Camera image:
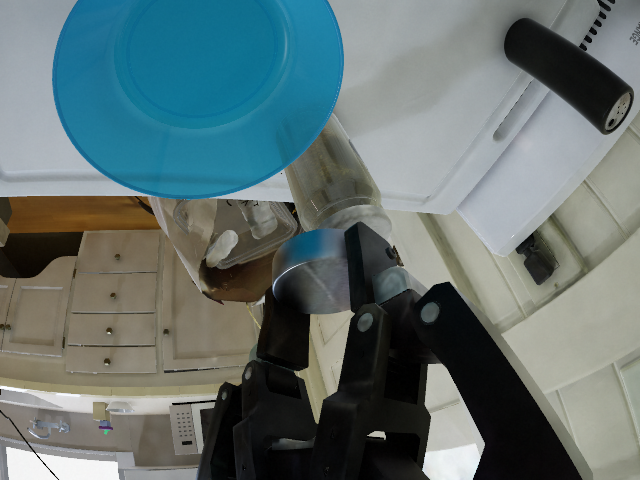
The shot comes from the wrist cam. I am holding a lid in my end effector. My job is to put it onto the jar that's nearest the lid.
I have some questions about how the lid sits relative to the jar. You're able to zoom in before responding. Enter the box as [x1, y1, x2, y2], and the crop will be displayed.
[170, 170, 420, 420]
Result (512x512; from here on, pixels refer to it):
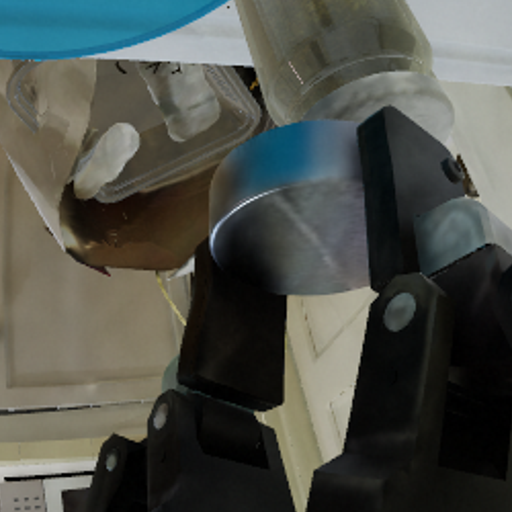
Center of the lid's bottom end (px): [316, 190]
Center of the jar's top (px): [378, 147]
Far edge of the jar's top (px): [388, 185]
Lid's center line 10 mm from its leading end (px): [320, 229]
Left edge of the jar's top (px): [297, 177]
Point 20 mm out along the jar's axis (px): [409, 223]
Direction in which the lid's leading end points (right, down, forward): [-0.08, -0.76, 0.65]
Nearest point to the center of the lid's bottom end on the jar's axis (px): [390, 176]
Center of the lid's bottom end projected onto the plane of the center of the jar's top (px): [306, 159]
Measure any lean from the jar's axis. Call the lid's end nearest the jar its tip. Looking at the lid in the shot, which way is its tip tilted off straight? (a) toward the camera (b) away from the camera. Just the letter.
b
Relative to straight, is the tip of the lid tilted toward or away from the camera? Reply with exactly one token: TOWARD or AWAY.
AWAY
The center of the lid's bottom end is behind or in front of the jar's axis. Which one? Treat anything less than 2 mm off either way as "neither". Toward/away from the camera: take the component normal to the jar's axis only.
In front
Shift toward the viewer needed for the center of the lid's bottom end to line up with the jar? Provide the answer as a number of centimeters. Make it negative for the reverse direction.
-0.58
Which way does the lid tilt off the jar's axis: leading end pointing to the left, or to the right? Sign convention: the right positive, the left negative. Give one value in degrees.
9
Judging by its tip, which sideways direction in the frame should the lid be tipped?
Left
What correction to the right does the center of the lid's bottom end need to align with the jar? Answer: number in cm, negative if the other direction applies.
1.58
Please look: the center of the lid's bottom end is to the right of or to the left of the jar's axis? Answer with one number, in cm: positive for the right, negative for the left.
-1.58
